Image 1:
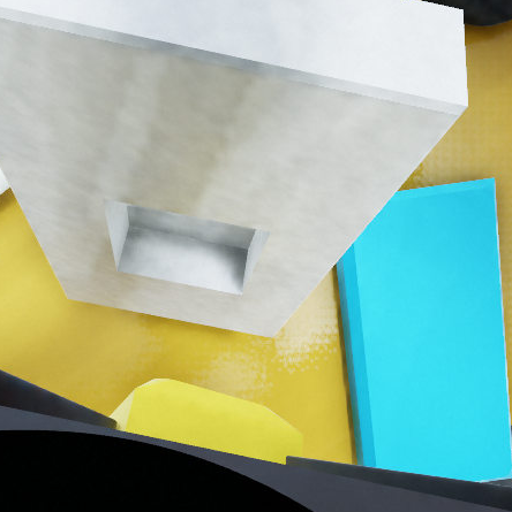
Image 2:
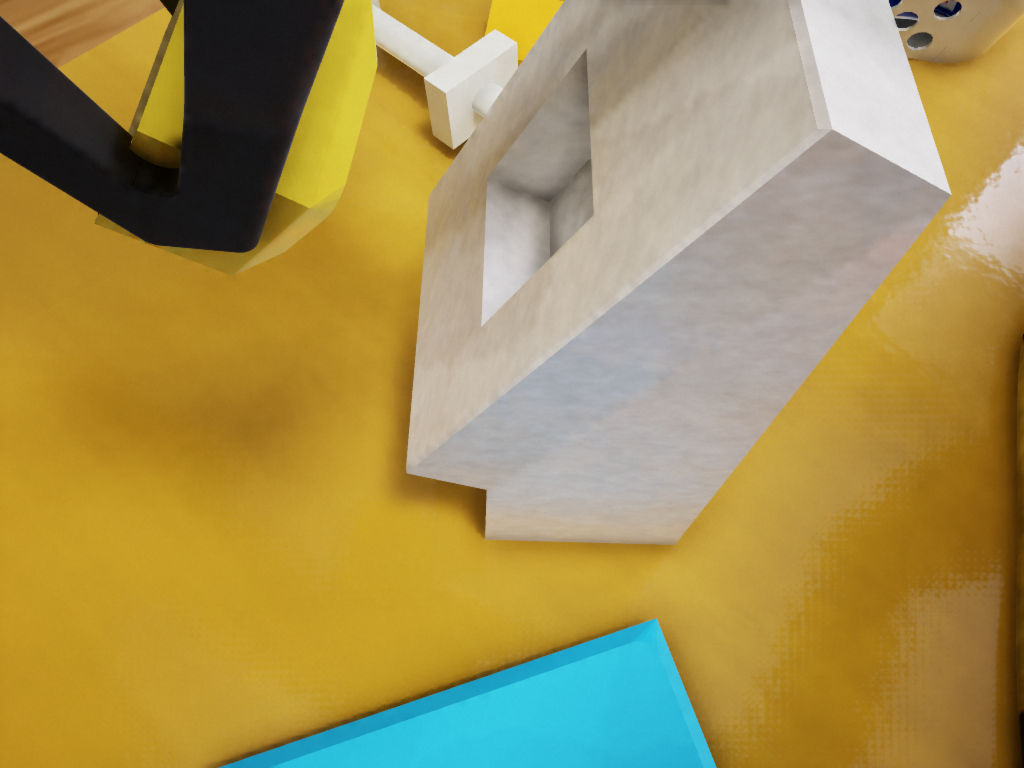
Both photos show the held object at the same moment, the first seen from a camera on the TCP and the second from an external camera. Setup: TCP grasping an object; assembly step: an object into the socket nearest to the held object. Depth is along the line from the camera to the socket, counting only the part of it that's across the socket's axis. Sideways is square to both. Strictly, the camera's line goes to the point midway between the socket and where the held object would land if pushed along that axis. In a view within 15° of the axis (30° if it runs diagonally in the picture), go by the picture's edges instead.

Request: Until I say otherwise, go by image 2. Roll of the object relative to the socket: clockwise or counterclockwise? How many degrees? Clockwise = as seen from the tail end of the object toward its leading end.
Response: Clockwise, 14 degrees
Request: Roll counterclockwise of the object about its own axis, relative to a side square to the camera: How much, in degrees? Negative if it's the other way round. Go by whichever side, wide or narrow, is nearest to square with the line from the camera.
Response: 30
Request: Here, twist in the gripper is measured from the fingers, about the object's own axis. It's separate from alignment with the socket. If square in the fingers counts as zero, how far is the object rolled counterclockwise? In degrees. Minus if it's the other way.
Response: -11
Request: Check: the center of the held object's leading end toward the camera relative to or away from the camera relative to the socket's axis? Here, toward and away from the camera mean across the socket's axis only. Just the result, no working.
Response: Toward
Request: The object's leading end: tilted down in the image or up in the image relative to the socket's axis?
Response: Down
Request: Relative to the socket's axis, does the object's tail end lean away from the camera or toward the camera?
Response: Toward
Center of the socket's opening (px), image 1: [182, 254]
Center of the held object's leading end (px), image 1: [196, 406]
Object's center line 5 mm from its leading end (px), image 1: [192, 430]
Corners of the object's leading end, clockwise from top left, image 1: [151, 371], [286, 409], [229, 432], [121, 403]
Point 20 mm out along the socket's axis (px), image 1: [166, 332]
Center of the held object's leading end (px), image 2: [326, 159]
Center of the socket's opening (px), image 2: [531, 193]
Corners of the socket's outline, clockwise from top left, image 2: [586, 48], [593, 214], [481, 326], [487, 177]
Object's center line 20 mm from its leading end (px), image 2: [185, 90]
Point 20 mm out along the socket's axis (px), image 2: [423, 149]
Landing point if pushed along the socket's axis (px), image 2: [532, 236]
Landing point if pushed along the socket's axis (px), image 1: [221, 261]
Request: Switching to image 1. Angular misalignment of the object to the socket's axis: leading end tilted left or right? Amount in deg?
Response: Right, 1 degree
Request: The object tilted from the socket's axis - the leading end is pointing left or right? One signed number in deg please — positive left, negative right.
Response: -1
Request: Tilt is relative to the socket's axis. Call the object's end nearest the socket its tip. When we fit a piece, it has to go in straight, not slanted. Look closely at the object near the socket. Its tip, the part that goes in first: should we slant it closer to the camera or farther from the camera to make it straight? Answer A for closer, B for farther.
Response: A
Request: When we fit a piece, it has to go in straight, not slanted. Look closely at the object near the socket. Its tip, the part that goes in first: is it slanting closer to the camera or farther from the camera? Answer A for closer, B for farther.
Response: B
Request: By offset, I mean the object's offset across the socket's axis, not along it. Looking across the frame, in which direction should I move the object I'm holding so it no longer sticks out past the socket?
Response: To the left.
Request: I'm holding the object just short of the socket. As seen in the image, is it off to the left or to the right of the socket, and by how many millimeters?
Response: To the right, 10 mm
